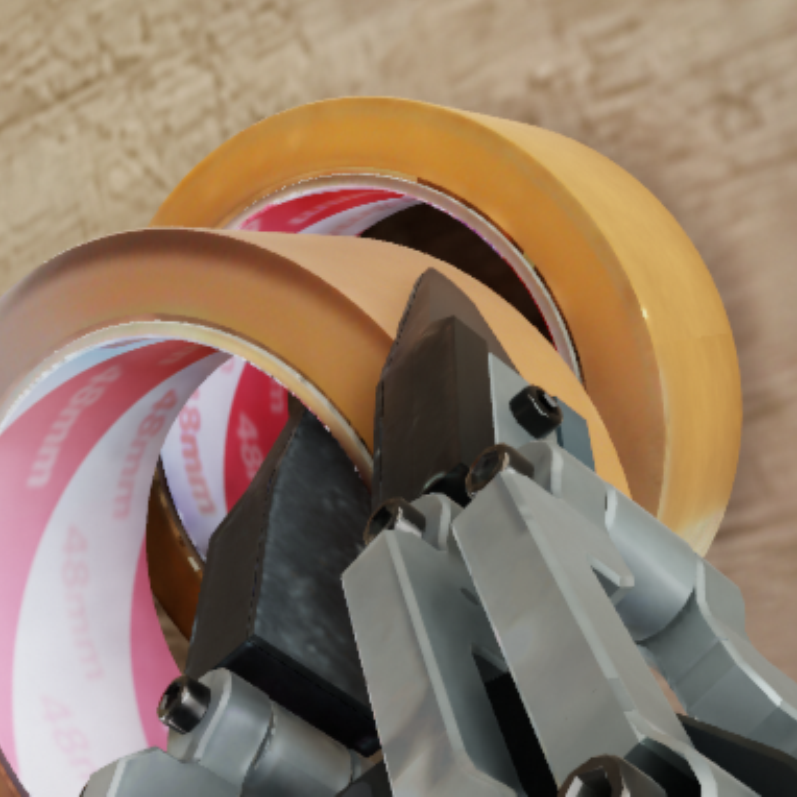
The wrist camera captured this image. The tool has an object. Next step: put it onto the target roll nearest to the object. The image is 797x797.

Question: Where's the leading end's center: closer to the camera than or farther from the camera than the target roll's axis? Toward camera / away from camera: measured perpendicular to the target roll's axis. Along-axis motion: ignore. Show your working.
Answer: Leading end at [329, 563], target roll at [345, 425]
Gap along the axis ≈ 3.8 mm
Pushed straight on, it lands at [341, 559]
Its miss has a component of 40.2 px farther from the camera
Scale that way ≈ 5.27 px/mm
Offset = 40.2 / 5.27 = 7.6 mm
Final answer: farther

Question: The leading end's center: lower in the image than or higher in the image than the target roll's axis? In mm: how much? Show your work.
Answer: Leading end at [329, 563], target roll at [345, 425]
Gap along the axis ≈ 3.8 mm
Pushed straight on, it lands at [341, 559]
Its miss has a component of 128.1 px down in the image
Scale that way ≈ 6.22 px/mm
Offset = 128.1 / 6.22 = 20.6 mm
Final answer: lower, 20.6 mm

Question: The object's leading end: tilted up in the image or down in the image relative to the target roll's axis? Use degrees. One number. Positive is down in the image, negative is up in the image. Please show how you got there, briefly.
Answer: Leading end at [329, 563]
30 mm back along its center line: [217, 600]
If it were straight, that would be at [219, 603]
The difference has a component of 3.9 px up in the image
At about 7.13 px/mm, that's 3.9 / 7.13 = 0.5 mm
Its rear end leans asin(0.5 / 30) = 1° that way, so its leading end points down in the image
Final answer: 1
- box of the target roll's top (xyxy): [96, 95, 664, 743]
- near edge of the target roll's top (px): [650, 329]
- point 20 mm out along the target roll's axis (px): [277, 438]
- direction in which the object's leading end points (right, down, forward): [0.54, -0.06, 0.84]
